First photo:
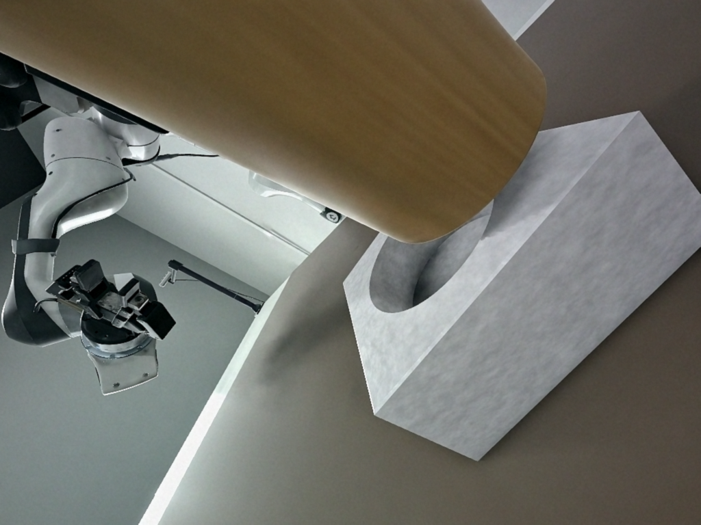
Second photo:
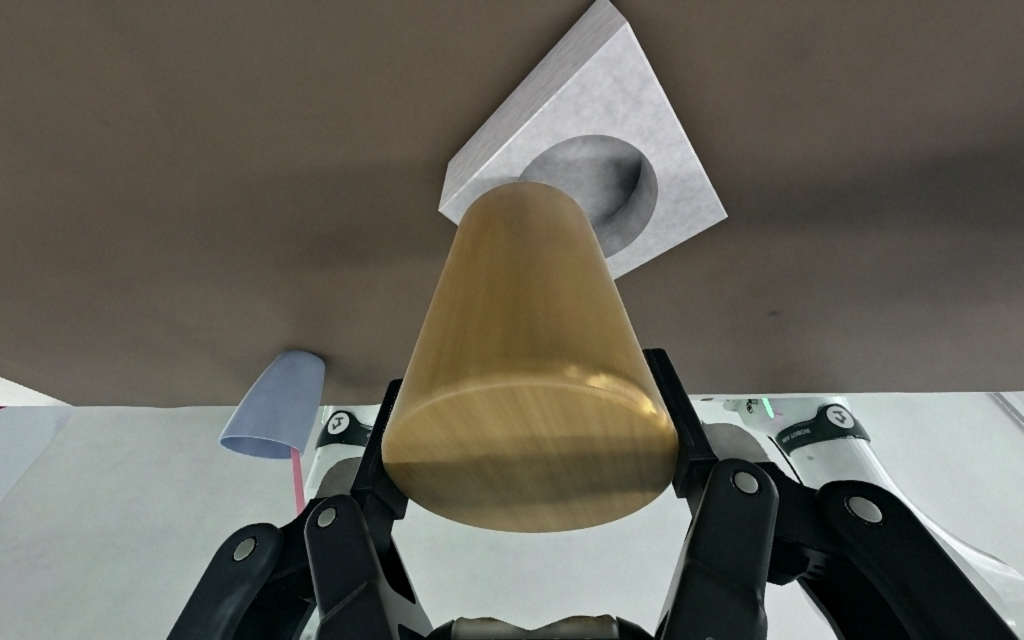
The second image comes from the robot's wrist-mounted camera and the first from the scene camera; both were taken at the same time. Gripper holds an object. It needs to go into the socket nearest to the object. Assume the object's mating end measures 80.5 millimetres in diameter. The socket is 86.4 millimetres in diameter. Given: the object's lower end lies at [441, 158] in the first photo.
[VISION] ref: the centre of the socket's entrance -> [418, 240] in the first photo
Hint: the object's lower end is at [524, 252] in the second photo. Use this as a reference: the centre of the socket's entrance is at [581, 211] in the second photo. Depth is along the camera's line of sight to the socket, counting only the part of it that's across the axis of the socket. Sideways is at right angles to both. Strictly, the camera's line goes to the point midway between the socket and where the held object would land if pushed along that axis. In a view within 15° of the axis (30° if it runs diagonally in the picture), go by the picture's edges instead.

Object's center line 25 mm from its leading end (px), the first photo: [397, 127]
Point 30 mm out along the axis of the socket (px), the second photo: [589, 244]
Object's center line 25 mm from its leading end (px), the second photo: [524, 274]
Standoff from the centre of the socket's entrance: 22 mm
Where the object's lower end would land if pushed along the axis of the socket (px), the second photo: [523, 229]
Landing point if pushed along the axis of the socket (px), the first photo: [475, 188]

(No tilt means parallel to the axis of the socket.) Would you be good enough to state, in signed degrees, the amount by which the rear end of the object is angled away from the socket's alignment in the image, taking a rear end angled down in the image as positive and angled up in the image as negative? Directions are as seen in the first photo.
+6.2°

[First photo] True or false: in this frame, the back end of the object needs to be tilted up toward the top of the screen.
True

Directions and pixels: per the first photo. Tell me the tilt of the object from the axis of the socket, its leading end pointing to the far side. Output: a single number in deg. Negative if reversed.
12.1

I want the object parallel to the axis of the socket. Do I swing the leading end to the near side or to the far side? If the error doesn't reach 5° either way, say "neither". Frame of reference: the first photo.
Near side

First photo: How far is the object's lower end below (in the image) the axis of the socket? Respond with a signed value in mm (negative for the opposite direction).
-35

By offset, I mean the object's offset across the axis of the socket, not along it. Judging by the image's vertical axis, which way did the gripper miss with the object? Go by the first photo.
Up

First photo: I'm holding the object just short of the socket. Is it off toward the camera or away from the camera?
It's off toward the camera.

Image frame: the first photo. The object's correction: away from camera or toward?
Away from the camera.

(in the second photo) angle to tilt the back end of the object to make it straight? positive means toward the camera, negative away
-13.5°

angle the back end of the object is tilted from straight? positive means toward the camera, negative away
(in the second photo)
+13.5°

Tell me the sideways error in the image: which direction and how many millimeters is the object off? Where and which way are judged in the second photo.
Left, 36 mm
